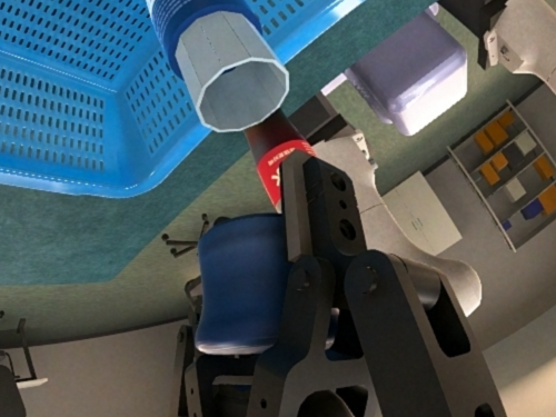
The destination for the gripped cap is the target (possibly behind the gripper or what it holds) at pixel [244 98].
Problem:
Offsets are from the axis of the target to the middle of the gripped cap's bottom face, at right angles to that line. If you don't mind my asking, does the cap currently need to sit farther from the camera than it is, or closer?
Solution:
closer
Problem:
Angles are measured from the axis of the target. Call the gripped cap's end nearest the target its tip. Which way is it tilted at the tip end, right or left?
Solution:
right
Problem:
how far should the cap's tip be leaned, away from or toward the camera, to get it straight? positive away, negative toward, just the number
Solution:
-11°
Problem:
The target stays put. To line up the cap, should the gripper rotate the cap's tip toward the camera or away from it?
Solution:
Rotate the tip 11° toward the camera.
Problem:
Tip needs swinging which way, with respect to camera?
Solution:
Toward the camera.
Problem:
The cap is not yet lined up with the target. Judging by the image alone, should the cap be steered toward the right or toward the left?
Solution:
Toward the right
